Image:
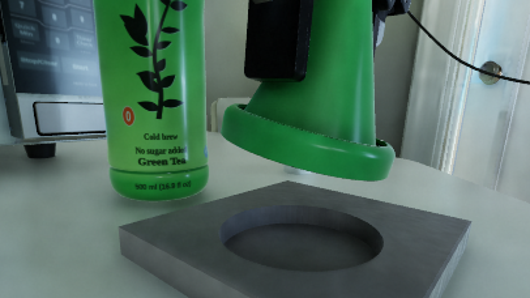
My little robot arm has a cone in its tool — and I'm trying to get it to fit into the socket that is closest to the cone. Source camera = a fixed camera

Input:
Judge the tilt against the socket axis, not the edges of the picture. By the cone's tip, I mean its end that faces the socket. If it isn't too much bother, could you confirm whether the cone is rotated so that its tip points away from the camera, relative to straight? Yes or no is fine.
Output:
Yes
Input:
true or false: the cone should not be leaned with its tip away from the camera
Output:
true
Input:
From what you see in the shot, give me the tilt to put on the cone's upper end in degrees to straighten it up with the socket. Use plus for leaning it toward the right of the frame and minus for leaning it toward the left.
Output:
-12°
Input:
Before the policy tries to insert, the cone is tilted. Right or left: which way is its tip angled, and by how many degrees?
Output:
Left, 12 degrees
